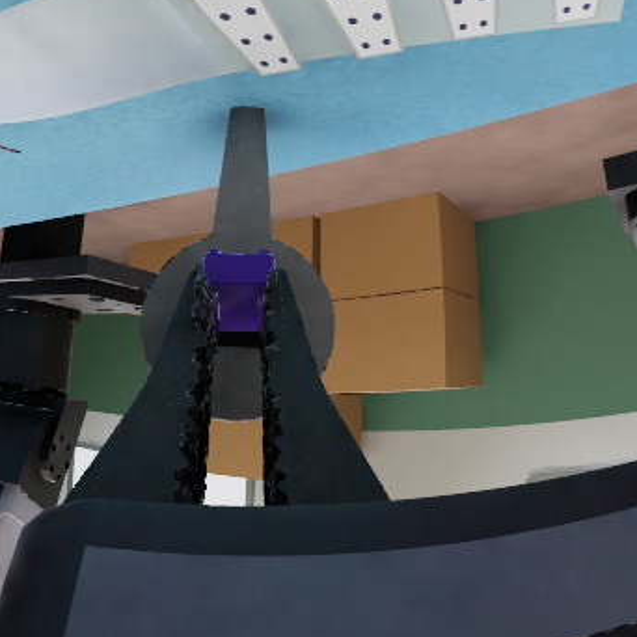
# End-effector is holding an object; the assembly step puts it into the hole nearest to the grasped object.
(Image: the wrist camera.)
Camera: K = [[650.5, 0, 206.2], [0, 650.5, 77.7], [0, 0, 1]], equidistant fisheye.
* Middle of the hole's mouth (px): (237, 325)
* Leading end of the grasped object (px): (239, 318)
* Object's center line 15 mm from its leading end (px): (238, 288)
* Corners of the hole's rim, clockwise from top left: (210, 303), (267, 305), (265, 348), (207, 345)
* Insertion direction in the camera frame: [0.05, 0.47, 0.88]
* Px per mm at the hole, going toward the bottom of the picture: 3.8
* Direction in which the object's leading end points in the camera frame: [0.05, 0.72, 0.69]

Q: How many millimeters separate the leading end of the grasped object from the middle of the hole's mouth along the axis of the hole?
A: Hard to tell when looking along the axis: probably 5 to 24 mm. A look from the side would help.
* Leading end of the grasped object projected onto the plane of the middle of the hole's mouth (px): (239, 327)
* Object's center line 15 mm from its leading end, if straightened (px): (238, 309)
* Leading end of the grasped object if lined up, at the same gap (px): (237, 315)

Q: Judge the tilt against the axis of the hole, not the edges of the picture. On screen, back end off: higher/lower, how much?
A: Higher, 18°

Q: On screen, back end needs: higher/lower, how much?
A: Lower, 18°

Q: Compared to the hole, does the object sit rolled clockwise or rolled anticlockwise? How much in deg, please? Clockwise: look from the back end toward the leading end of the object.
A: 1° anticlockwise
